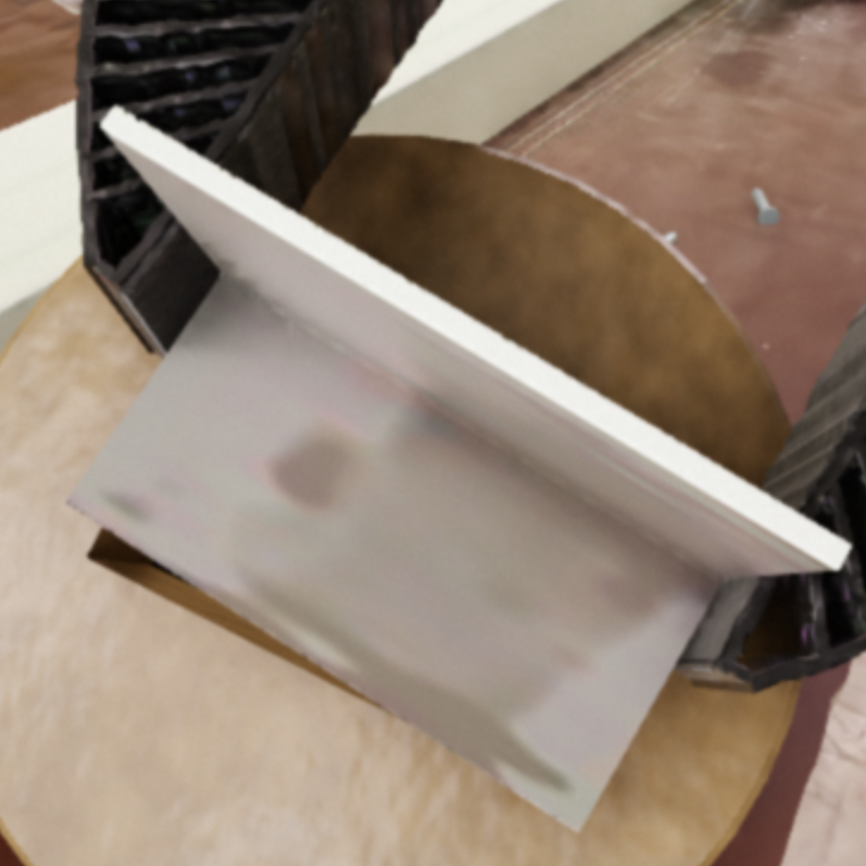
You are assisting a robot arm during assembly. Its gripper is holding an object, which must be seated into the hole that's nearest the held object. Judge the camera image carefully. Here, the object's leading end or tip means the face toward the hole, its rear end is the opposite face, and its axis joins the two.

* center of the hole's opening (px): x=363, y=547
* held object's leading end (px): x=399, y=533
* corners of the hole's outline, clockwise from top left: x=208, y=329, x=649, y=537, x=534, y=788, x=85, y=557
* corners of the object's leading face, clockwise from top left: x=237, y=263, x=729, y=561, x=576, y=829, x=72, y=504
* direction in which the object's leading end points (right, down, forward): [0.00, 0.17, 0.98]
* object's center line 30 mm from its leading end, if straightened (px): x=338, y=501
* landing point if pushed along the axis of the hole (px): x=426, y=547
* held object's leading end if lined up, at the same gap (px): x=322, y=533
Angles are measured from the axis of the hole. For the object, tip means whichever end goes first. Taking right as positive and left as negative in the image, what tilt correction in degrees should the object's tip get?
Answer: 3°
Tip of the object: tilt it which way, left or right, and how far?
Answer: 3° to the right
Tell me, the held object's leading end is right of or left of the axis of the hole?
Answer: right
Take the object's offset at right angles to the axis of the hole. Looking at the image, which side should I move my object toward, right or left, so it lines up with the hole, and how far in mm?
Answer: Left, 8 mm
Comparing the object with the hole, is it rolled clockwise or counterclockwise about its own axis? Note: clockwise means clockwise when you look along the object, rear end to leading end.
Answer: clockwise
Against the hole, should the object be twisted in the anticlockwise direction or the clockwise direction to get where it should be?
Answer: anticlockwise
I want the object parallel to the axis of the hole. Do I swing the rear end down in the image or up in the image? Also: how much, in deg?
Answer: up, 1°
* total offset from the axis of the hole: 8 mm
